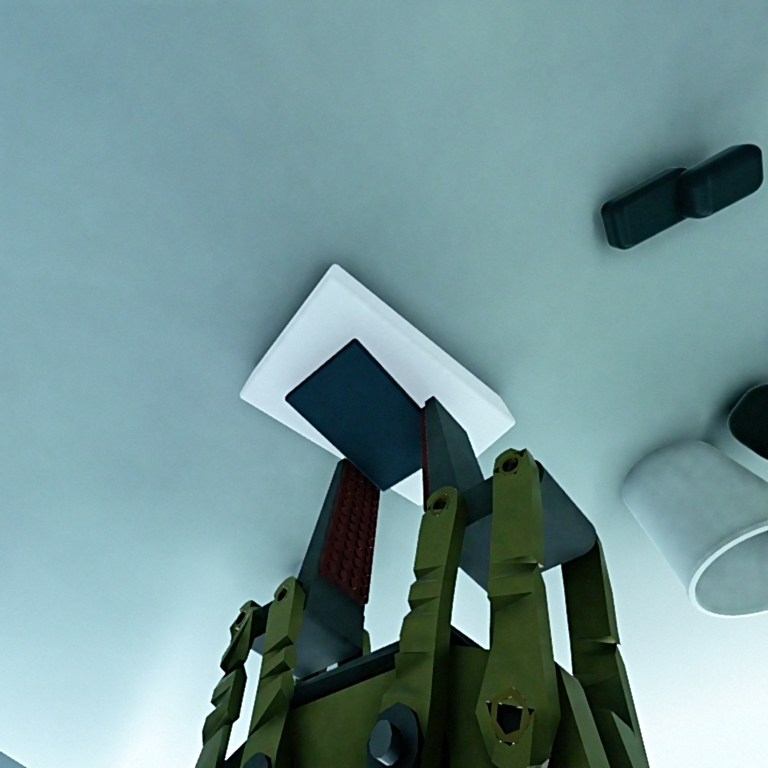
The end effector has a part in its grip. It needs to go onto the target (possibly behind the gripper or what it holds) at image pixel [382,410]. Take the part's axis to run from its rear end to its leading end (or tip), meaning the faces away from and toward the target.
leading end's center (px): (371, 418)
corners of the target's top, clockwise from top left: (329, 274), (517, 423), (420, 507), (237, 397)
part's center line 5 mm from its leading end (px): (370, 425)
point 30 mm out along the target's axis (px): (386, 454)
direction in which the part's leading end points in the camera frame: [0.08, -0.44, 0.89]
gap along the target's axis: 6.6 mm
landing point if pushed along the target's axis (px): (371, 410)
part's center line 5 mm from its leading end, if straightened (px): (371, 425)
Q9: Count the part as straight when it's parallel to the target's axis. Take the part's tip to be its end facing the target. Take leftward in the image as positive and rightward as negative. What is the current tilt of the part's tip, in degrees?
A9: -7.2°
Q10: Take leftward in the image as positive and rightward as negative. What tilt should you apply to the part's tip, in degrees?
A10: 7.2°
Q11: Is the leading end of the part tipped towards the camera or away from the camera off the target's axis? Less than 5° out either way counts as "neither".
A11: neither
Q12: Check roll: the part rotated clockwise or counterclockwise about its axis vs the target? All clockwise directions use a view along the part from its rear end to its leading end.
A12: clockwise
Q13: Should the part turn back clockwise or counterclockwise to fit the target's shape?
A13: counterclockwise
